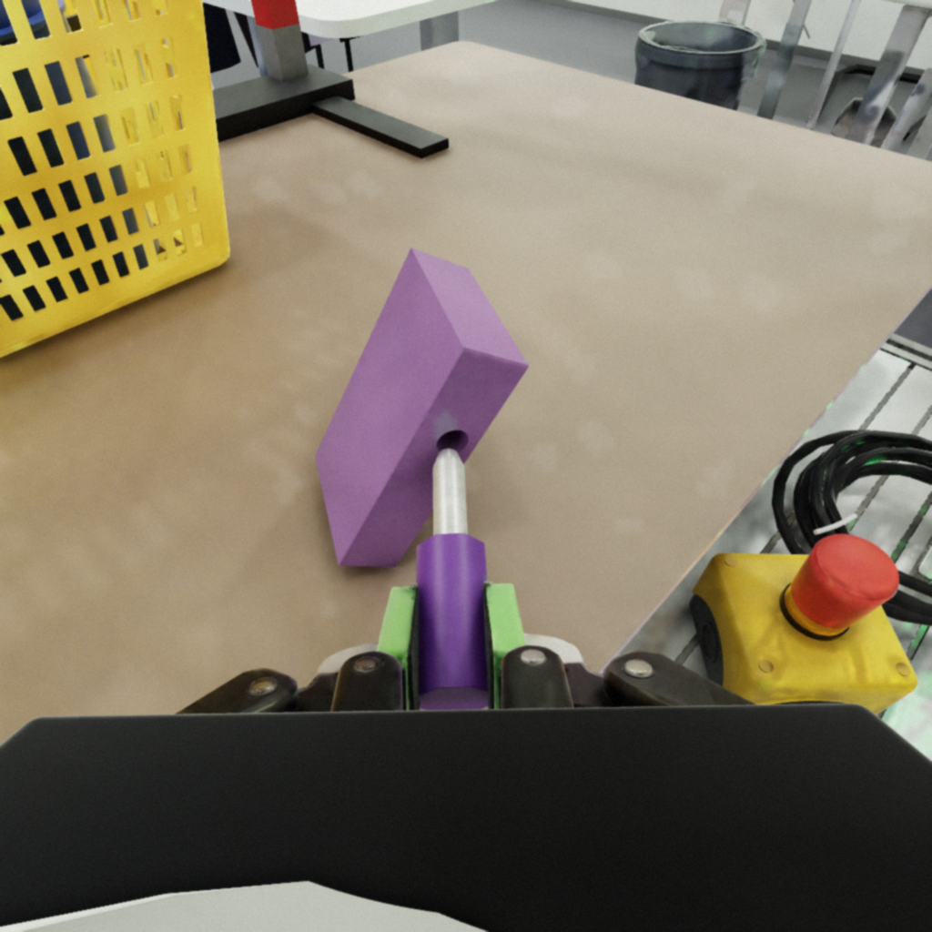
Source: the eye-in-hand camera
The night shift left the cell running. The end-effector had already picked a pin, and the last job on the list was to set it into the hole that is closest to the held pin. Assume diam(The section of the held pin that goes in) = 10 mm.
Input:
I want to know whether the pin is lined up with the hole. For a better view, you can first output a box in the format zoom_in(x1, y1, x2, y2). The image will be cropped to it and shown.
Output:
zoom_in(390, 400, 550, 560)
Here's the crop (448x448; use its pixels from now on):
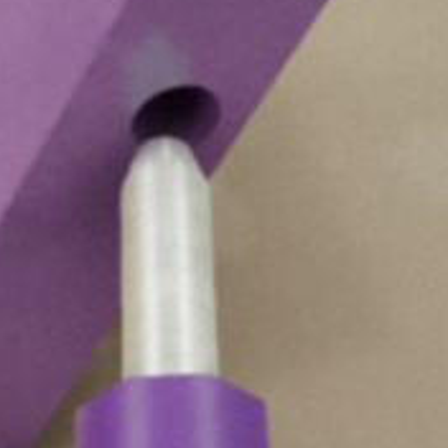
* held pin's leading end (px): (164, 152)
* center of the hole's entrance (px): (176, 120)
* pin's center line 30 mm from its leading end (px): (170, 371)
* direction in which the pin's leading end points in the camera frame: [-0.04, -0.77, 0.63]
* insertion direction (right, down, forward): [-0.31, -0.71, 0.63]
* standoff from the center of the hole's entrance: 3 mm
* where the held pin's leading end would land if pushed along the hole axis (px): (156, 134)

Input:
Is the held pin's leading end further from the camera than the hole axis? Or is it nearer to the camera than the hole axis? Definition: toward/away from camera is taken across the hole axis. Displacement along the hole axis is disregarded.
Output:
further

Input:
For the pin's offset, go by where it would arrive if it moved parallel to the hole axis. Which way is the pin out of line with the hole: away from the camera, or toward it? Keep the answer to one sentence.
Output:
It is out of line away from the camera.

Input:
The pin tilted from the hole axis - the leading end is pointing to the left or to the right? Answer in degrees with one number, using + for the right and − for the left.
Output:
16

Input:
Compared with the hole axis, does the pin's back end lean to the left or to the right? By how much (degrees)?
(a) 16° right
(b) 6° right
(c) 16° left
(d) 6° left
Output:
c
